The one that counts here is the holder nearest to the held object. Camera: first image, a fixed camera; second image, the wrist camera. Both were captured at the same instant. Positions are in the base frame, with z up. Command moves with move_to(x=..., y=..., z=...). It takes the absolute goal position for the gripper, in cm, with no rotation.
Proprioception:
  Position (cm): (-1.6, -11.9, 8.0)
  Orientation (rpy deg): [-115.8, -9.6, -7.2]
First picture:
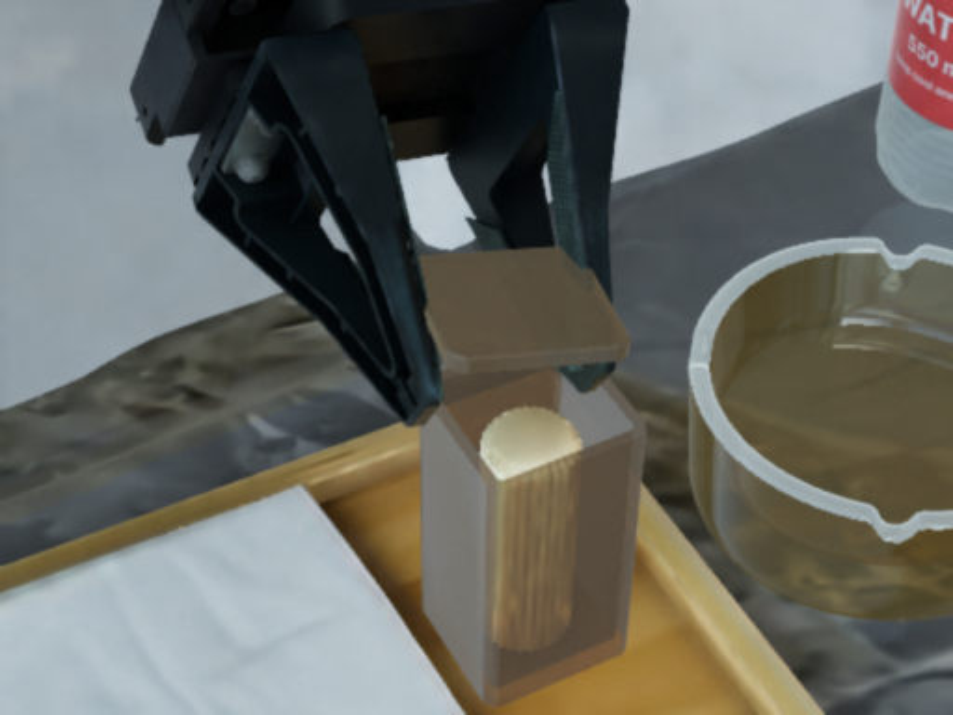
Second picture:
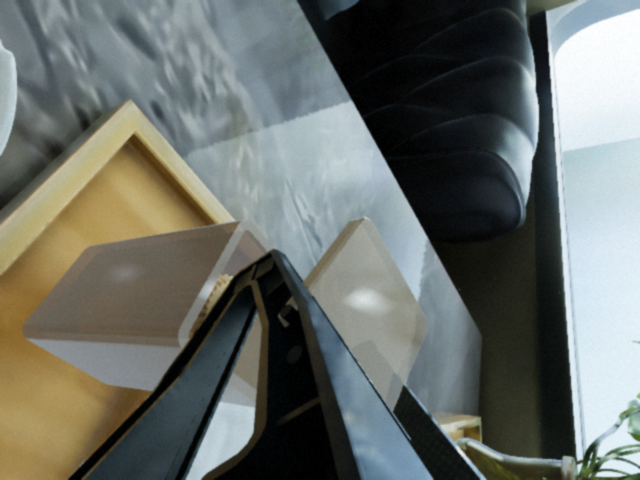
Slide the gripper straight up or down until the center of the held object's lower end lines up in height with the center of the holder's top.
move_to(x=-1.6, y=-11.9, z=5.1)
